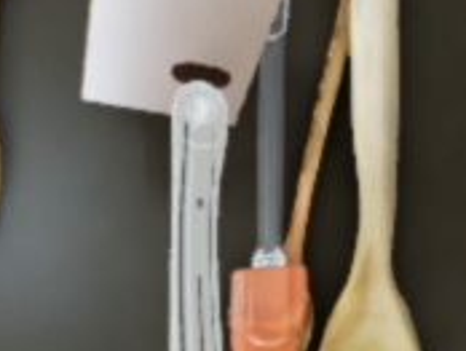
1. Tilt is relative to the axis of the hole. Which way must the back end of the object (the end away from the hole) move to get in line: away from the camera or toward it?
Toward it
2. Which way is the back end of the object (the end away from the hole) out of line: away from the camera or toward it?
Away from the camera
